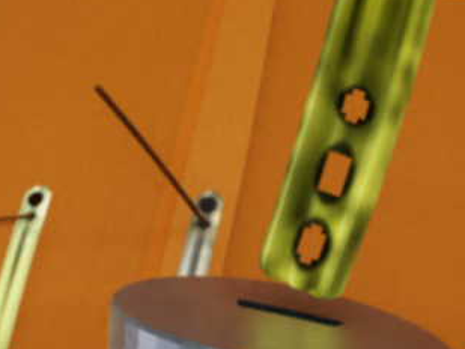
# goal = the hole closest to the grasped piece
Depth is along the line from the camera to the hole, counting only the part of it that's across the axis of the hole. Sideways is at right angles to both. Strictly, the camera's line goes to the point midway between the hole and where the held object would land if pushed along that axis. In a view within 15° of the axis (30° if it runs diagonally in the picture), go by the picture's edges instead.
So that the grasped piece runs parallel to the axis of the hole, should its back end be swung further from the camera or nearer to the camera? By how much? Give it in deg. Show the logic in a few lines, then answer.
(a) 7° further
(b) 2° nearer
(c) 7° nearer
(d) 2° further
If it were straight, the grasped piece would be seen about 81° from end-on
It's seen about 79° from end-on
Its back end leans 81 - 79 = 2° nearer to the camera, so its leading end points further from the camera
=> d
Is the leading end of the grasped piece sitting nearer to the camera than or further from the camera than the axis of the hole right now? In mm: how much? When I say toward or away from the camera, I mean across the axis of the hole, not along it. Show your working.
Leading end at x=295, y=287, hole at x=288, y=312
Gap along the axis ≈ 3.5 mm
Pushed straight in, it lands at x=292, y=310
Its miss has a component of 2.9 px further from the camera
Scale that way ≈ 1.39 px/mm
Offset = 2.9 / 1.39 = 2.1 mm
=> Further, 2.1 mm
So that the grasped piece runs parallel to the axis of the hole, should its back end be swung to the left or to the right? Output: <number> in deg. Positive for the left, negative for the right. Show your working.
Leading end at x=295, y=287
30 mm back along its center line: x=358, y=96
If it were straight, that would be at x=318, y=87
The difference has a component of 40.3 px to the right
At about 7.22 px/mm, that's 40.3 / 7.22 = 5.6 mm
Its back end leans asin(5.6 / 30) = 11° that way, so its leading end points to the left
=> 11
